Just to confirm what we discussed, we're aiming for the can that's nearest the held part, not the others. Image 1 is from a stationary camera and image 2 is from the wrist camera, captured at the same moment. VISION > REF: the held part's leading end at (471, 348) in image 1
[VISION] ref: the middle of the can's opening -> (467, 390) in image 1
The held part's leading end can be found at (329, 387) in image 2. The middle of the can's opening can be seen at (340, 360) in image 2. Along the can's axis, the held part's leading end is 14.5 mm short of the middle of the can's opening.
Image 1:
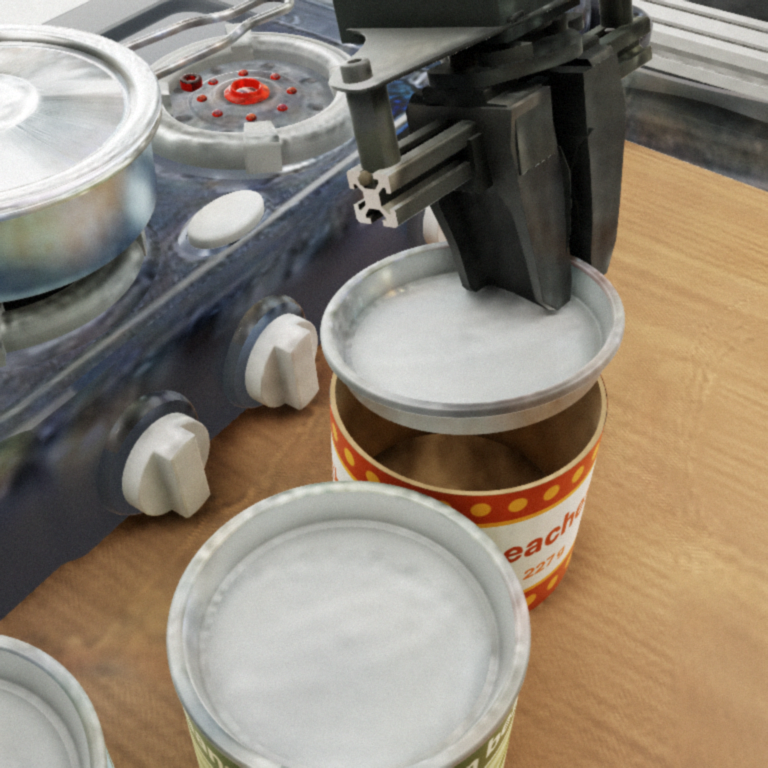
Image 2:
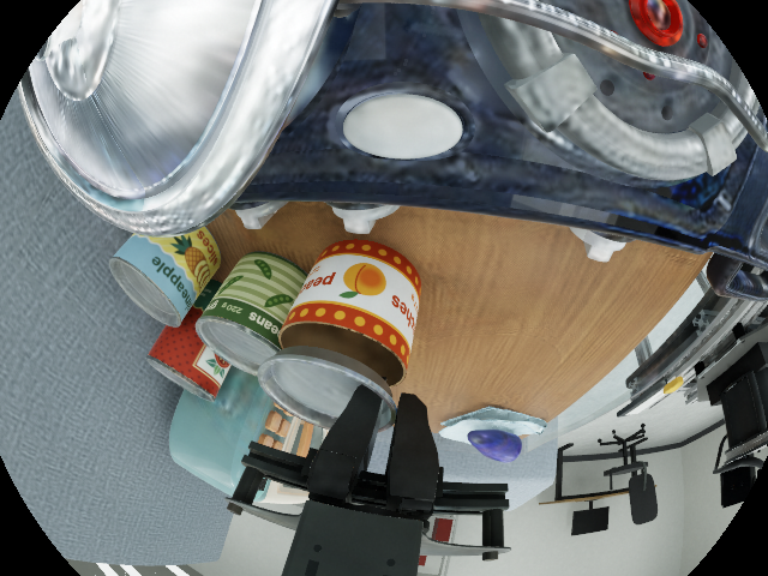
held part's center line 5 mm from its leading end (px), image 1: (470, 330)
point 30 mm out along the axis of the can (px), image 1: (476, 292)
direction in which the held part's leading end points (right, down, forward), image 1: [0.10, 0.78, 0.61]
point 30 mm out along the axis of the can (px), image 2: (321, 417)
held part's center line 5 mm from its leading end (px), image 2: (326, 396)
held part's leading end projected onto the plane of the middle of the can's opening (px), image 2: (338, 361)
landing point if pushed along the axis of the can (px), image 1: (467, 393)

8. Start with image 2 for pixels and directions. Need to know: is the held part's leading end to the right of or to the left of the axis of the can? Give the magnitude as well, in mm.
left, 1 mm

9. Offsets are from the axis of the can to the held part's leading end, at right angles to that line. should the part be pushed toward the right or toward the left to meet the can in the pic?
toward the right

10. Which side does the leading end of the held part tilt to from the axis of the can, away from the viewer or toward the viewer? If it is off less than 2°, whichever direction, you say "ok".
away

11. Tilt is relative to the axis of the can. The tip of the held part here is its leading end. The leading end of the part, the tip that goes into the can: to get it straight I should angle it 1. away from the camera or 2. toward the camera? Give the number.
2

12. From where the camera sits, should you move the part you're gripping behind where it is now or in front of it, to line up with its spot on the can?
In front

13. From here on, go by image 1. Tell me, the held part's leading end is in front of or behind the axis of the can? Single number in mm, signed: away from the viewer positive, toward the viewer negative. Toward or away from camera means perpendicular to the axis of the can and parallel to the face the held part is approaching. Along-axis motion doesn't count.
-1

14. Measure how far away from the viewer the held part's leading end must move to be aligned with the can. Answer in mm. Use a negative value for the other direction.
1
